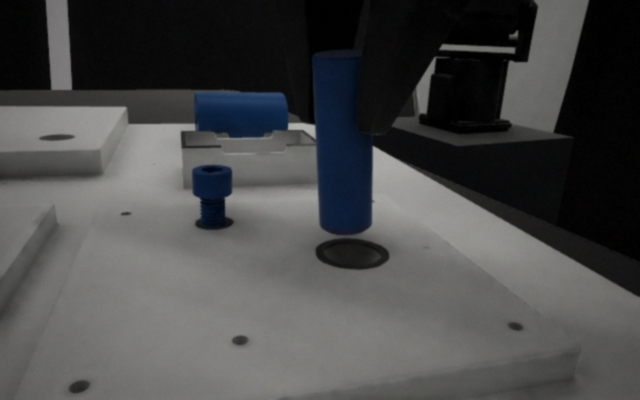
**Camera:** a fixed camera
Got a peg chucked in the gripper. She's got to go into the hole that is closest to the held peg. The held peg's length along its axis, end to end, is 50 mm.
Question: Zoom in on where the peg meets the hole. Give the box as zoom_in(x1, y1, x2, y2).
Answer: zoom_in(140, 0, 460, 320)
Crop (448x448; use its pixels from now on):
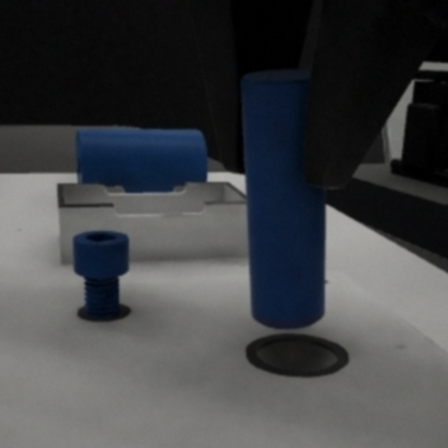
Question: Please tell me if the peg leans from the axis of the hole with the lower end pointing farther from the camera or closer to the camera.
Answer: farther
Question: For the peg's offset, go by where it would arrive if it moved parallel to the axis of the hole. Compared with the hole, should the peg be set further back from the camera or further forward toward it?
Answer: Further forward
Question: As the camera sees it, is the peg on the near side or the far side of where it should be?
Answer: the far side
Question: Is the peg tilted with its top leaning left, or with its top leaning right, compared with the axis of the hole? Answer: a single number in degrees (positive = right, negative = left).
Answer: -4.2
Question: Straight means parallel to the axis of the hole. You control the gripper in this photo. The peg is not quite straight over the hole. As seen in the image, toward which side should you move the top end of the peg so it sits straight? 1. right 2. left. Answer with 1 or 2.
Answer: 1
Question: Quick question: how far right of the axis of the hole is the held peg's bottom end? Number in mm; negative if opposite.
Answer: -3
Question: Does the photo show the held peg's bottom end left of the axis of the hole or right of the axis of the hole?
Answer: left
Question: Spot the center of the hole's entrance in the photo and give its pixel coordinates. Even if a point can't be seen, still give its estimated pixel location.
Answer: (297, 353)
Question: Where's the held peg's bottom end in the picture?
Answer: (287, 313)
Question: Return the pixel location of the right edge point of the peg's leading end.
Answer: (325, 313)
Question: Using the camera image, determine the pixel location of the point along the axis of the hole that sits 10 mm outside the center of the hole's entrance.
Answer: (300, 309)
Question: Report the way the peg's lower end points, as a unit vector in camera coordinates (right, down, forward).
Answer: [0.04, 0.91, 0.41]
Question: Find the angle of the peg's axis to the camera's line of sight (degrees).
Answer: 62.9
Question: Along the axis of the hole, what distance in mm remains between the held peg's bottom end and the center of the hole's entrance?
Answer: 7 mm
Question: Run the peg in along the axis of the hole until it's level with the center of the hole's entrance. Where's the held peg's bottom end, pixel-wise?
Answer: (286, 343)
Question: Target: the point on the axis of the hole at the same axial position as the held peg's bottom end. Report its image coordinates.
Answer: (299, 322)
